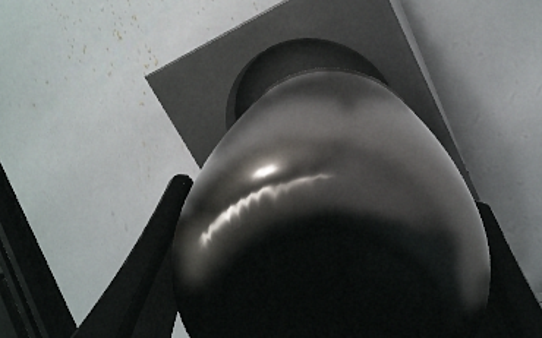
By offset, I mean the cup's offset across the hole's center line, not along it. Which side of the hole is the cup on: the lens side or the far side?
the far side
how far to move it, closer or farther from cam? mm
closer, 2.4 mm
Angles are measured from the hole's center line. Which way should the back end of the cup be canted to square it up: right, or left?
It should be canted left.
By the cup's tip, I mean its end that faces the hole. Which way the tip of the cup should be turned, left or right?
It should be turned to the right.
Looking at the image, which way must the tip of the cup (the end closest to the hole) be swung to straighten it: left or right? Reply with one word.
right
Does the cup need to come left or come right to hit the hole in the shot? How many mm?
Left, 11.2 mm
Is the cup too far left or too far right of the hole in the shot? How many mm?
Right, 11.2 mm
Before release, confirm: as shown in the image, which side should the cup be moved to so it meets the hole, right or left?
Left
